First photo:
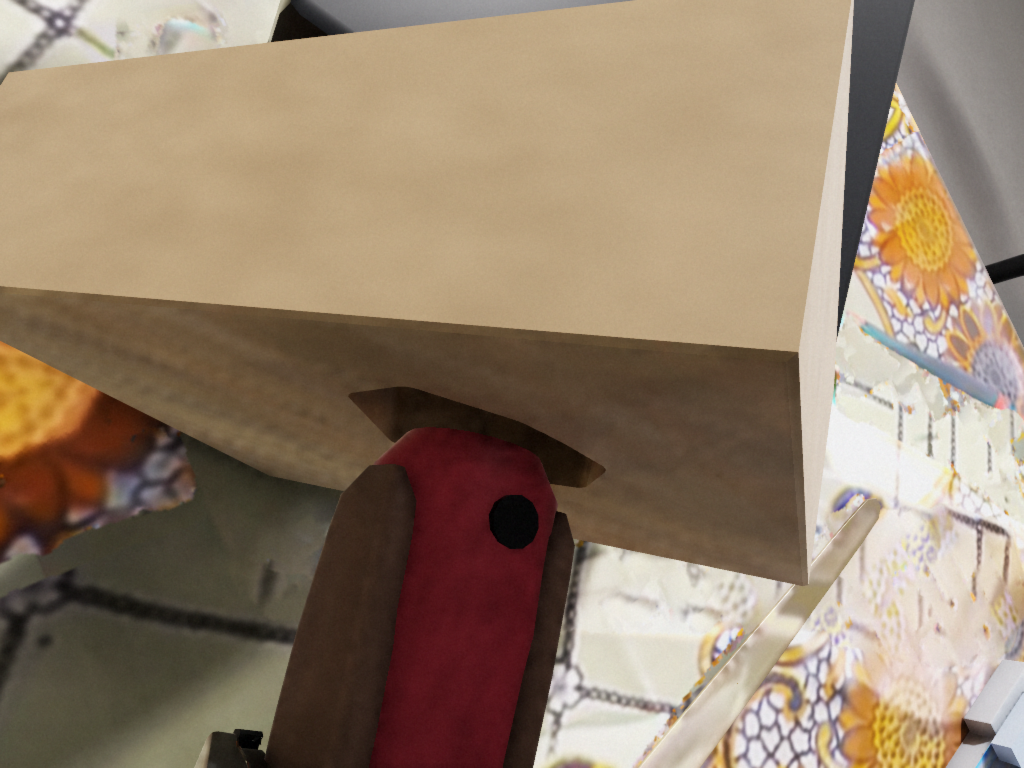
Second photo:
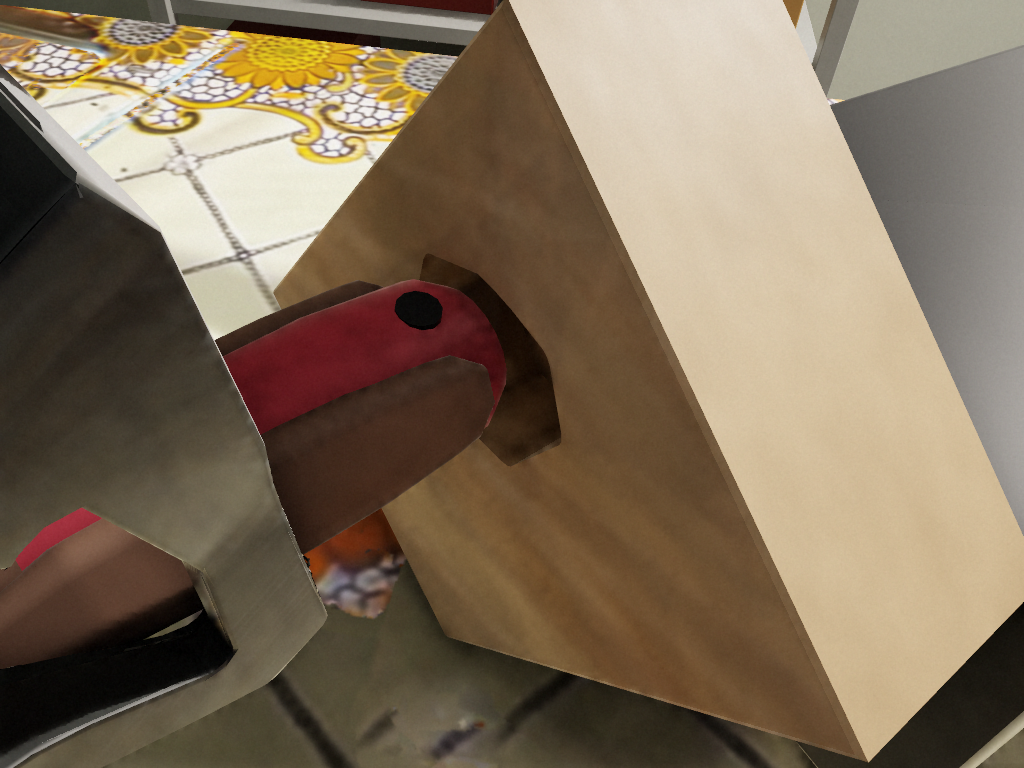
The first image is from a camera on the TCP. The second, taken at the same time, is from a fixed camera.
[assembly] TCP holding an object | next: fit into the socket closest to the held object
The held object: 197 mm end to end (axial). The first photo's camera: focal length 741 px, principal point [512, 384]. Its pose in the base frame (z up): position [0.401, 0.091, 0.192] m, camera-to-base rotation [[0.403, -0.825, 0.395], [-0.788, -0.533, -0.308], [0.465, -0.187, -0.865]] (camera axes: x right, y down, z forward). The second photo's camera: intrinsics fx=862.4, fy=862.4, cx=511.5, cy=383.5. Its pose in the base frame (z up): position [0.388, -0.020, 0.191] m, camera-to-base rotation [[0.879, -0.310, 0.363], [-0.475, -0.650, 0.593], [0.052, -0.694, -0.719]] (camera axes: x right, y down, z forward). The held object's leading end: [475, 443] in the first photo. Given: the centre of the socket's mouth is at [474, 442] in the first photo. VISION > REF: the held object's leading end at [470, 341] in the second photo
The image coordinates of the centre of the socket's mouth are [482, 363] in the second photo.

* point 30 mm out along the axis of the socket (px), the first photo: [405, 671]
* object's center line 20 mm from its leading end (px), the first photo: [439, 600]
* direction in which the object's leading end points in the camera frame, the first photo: [0.20, -0.92, 0.33]
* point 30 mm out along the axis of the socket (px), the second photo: [301, 455]
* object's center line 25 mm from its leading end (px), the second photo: [324, 419]
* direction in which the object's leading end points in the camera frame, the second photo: [0.74, -0.43, 0.51]
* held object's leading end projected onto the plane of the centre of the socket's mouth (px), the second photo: [477, 338]
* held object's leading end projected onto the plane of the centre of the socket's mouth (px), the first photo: [478, 435]

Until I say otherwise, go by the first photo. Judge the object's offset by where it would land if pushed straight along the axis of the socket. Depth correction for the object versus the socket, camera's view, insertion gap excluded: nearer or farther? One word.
farther

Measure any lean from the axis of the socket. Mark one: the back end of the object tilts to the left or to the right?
right

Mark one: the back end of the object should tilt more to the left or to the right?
left

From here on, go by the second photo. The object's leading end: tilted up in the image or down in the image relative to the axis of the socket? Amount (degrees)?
2° up

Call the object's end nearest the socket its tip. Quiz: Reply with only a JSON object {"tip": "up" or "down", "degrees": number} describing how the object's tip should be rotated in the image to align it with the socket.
{"tip": "down", "degrees": 2}

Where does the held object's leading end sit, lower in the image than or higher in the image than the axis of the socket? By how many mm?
3.7 mm higher

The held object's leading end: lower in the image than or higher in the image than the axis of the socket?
higher
